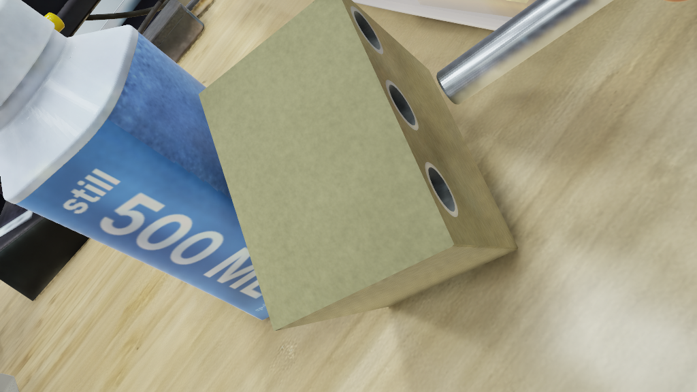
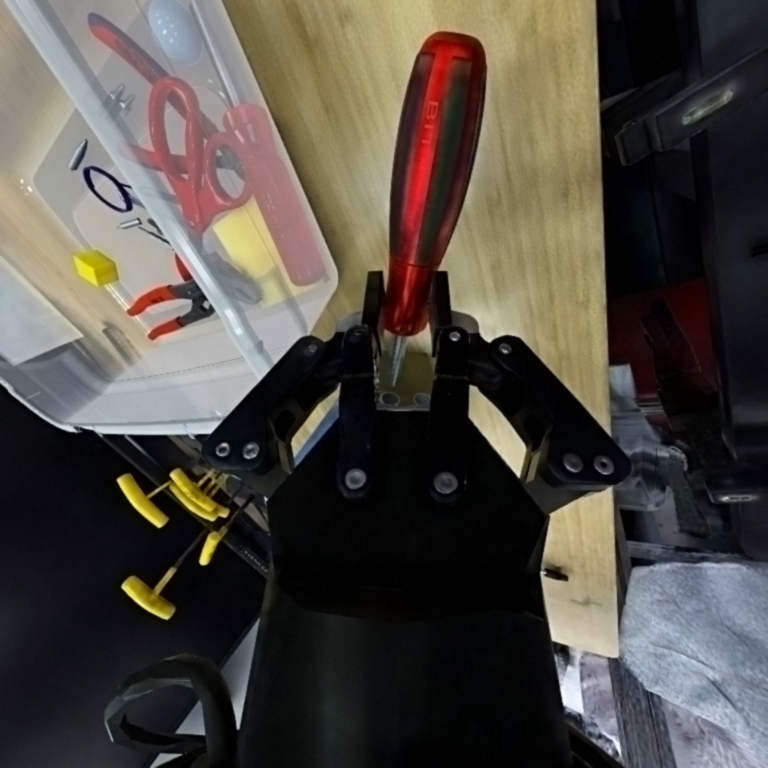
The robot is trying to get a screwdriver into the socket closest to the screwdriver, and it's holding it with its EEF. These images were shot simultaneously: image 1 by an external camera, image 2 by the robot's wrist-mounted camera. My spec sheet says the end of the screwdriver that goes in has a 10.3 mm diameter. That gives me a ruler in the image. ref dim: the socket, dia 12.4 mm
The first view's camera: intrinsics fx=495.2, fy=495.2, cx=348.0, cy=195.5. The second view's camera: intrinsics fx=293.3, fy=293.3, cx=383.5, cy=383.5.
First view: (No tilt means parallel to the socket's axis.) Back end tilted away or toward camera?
toward
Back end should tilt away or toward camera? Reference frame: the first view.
away
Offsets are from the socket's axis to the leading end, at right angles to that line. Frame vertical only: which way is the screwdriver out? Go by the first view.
Toward the bottom
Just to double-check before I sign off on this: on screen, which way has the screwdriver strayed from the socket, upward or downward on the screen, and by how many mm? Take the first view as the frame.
Downward, 2.8 mm
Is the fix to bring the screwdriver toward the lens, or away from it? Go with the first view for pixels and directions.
Toward the lens, 6.1 mm.
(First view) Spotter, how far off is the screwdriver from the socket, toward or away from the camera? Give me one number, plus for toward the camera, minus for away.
-6.1 mm
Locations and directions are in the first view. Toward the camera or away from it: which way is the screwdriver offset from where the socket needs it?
Away
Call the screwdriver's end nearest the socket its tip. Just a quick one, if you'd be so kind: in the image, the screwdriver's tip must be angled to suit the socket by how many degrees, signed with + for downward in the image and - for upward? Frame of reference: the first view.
-3°
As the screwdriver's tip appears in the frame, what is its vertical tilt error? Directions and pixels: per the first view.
Tip tilted down
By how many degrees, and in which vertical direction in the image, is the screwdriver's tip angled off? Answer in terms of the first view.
3° down
